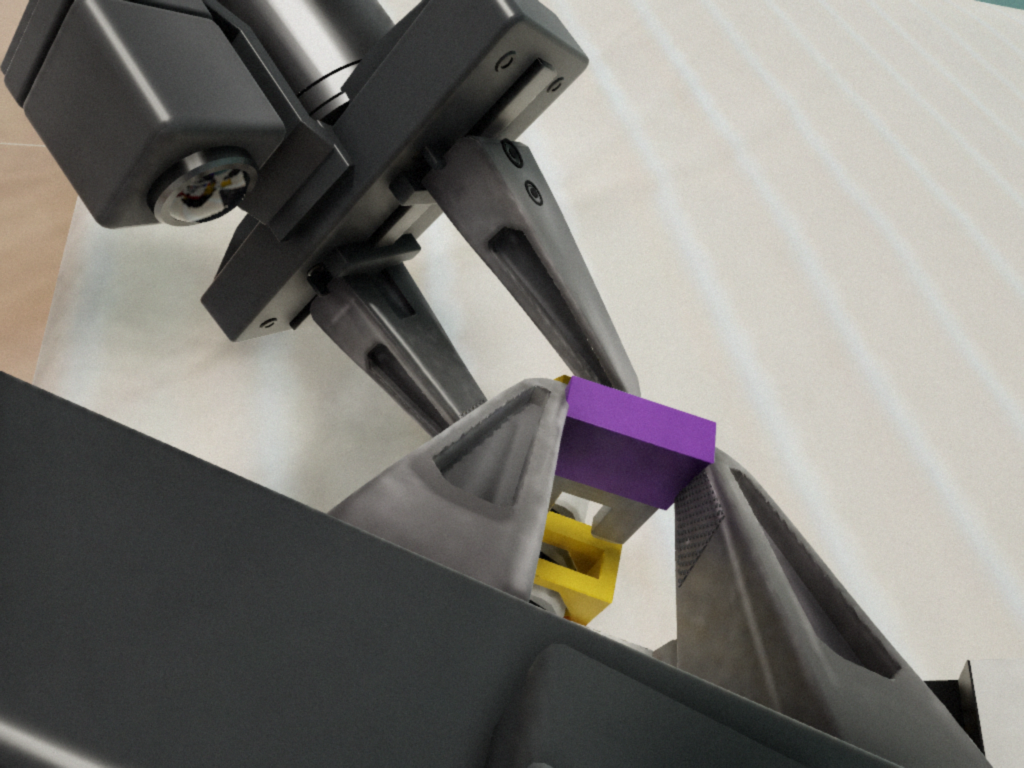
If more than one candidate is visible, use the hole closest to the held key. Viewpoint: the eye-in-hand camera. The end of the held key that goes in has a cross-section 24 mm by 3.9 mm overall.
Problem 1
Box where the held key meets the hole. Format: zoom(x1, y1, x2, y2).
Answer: zoom(430, 360, 680, 610)
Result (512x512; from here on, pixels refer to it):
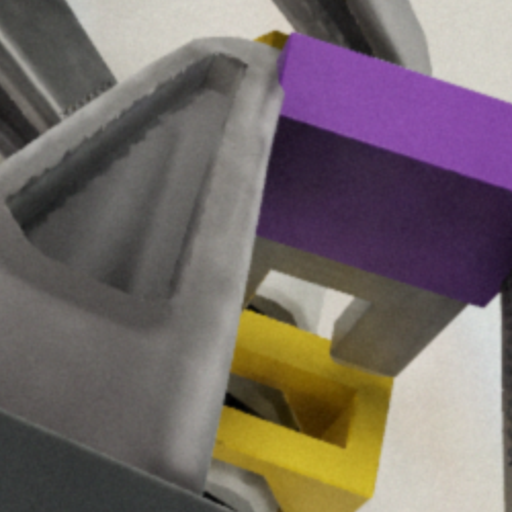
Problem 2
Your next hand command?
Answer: Roll the held key 2° clockwise, as seen from its back end. Shift the held key 2.6 mm left and 2.7 mm down in the image. Then push it straight in.
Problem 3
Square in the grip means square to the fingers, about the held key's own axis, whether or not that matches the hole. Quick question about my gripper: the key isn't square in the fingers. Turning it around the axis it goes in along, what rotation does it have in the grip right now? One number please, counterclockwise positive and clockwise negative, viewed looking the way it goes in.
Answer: 7°
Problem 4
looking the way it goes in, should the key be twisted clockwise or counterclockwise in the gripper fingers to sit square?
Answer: clockwise
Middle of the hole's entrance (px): (238, 378)
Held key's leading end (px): (275, 335)
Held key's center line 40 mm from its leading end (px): (423, 136)
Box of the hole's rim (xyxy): [115, 309, 358, 448]
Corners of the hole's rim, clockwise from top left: (133, 309), (358, 391), (346, 448), (115, 364)
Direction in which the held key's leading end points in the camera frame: [-0.21, 0.55, 0.80]
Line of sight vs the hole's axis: 26°
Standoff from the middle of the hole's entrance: 5.0 mm
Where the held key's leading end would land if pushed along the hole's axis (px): (261, 355)
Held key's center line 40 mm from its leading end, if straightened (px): (423, 128)
